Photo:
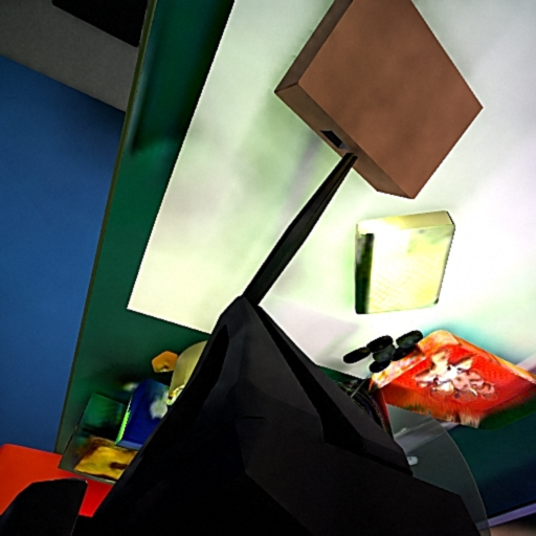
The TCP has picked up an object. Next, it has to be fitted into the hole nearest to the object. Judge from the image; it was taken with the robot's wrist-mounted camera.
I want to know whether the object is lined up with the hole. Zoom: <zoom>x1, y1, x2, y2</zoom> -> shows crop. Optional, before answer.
<zoom>280, 120, 410, 250</zoom>
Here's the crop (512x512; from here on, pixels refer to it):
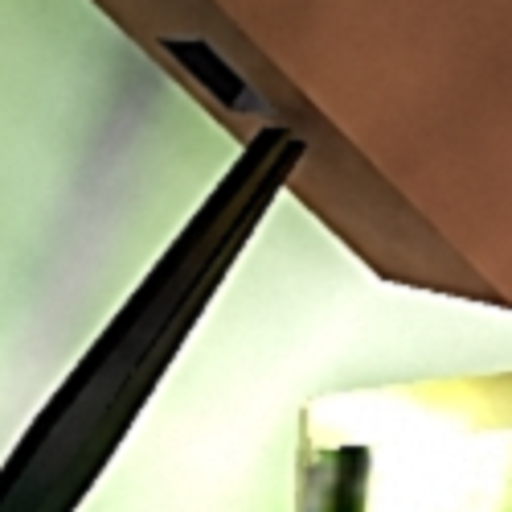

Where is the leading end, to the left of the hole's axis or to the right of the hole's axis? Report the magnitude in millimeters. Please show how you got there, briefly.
Leading end at (285, 135), hole at (216, 76)
Gap along the axis ≈ 1.6 mm
Pushed straight in, it lands at (295, 121)
Its miss has a component of 90.2 px to the right
Scale that way ≈ 9.97 px/mm
Offset = 90.2 / 9.97 = 9.0 mm
Answer: 9.0 mm right

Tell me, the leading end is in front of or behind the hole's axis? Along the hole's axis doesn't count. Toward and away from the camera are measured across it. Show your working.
Leading end at (285, 135), hole at (216, 76)
Gap along the axis ≈ 1.6 mm
Pushed straight in, it lands at (295, 121)
Its miss has a component of 10.4 px toward the viewer
Scale that way ≈ 3.21 px/mm
Offset = 10.4 / 3.21 = 3.2 mm
Answer: In front
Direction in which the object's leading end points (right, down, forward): [0.57, -0.81, -0.12]
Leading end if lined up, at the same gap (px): (207, 90)
